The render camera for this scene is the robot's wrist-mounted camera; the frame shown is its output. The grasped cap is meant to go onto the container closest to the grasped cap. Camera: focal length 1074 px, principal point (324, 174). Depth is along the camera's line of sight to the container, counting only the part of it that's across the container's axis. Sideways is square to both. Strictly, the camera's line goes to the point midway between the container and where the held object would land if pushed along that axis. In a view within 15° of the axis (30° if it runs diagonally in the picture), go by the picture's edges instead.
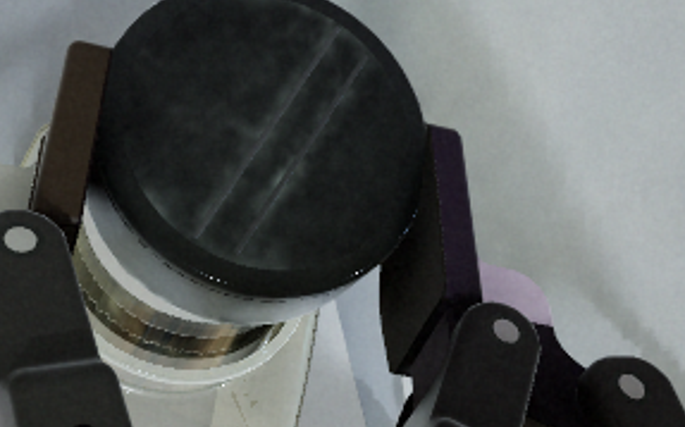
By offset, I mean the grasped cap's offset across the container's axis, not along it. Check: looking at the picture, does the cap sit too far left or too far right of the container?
Too far right

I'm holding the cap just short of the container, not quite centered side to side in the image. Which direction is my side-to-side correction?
Leftward.

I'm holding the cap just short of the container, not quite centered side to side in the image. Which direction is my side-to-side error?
Rightward.

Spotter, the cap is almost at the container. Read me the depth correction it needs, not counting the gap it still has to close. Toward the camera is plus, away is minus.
-3.1 mm

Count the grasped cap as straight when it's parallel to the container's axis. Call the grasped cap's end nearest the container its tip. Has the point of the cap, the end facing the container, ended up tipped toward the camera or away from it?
Away from it

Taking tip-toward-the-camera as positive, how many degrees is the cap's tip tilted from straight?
-12.1 degrees
